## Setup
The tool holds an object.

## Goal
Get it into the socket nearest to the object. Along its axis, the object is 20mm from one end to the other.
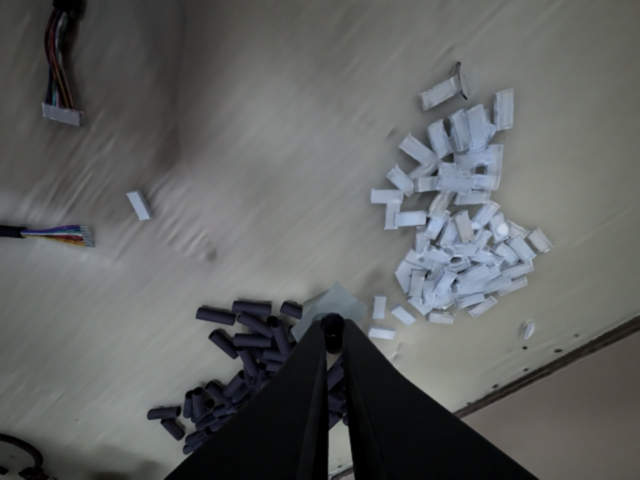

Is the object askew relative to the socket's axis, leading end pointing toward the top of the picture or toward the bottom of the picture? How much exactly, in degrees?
1° down
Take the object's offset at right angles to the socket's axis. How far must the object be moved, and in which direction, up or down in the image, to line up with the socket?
8.2 mm up
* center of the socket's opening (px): [323, 324]
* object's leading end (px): [333, 343]
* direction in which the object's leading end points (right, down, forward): [0.06, 0.55, 0.83]
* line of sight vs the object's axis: 13°
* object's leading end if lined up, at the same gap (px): [322, 317]
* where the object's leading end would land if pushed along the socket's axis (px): [333, 348]
